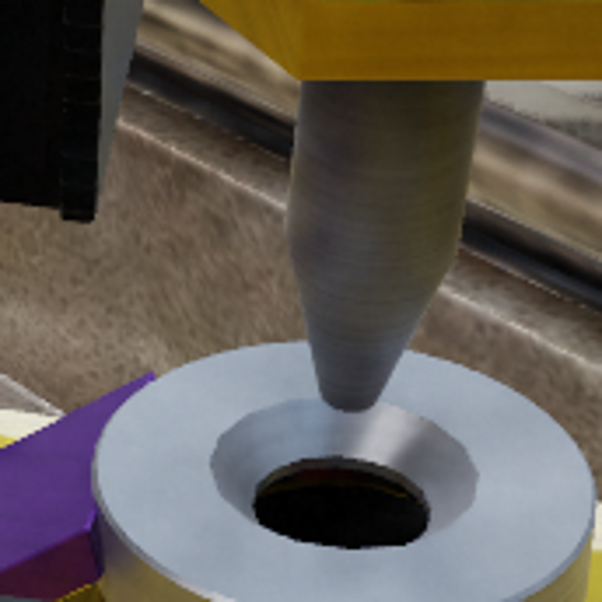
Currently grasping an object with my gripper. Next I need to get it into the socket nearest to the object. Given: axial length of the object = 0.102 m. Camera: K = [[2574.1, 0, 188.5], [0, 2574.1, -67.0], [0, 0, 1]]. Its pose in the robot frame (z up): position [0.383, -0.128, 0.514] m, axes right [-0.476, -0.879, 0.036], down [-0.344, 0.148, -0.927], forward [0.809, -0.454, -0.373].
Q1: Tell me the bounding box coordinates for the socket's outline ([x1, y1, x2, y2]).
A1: [221, 402, 466, 543]
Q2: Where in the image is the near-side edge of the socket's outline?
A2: (338, 542)
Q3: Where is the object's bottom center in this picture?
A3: (348, 391)
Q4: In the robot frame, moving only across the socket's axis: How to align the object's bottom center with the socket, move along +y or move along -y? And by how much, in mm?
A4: +y, 1 mm
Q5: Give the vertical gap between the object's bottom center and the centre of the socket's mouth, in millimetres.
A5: 4 mm
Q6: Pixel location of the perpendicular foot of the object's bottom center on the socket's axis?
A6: (348, 406)
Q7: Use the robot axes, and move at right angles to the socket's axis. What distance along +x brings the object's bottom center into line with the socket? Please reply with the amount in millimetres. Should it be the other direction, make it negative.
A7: -1
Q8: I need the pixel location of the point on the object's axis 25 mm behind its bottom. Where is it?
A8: (398, 44)
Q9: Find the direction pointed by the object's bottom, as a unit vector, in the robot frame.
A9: [0.17, -0.05, -0.98]
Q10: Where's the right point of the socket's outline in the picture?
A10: (468, 480)
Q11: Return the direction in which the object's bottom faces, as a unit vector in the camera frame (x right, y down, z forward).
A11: [-0.07, 0.85, 0.52]
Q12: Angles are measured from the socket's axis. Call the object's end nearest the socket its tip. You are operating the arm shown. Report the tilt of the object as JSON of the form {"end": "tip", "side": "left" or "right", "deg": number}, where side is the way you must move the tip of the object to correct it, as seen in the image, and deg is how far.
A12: {"end": "tip", "side": "right", "deg": 3.2}
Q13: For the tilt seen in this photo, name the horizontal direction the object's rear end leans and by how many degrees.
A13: Right, 3.2°
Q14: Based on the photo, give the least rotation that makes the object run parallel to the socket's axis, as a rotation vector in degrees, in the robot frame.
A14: [3, 10, 0]
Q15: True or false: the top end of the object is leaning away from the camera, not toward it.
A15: False
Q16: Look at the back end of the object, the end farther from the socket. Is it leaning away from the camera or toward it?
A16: Toward it
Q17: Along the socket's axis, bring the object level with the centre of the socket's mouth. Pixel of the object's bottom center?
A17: (344, 454)
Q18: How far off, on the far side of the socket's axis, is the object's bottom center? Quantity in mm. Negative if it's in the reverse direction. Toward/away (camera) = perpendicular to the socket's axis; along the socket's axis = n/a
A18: 2
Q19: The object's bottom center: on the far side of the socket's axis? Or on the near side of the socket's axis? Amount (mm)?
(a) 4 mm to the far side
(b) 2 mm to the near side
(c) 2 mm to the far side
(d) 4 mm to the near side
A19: c
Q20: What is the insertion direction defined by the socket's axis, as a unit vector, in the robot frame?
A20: [0.00, 0.00, -1.00]
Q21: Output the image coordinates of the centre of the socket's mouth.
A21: (343, 469)
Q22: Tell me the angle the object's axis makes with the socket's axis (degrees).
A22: 10.0 deg
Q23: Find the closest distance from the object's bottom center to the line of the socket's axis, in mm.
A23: 2 mm
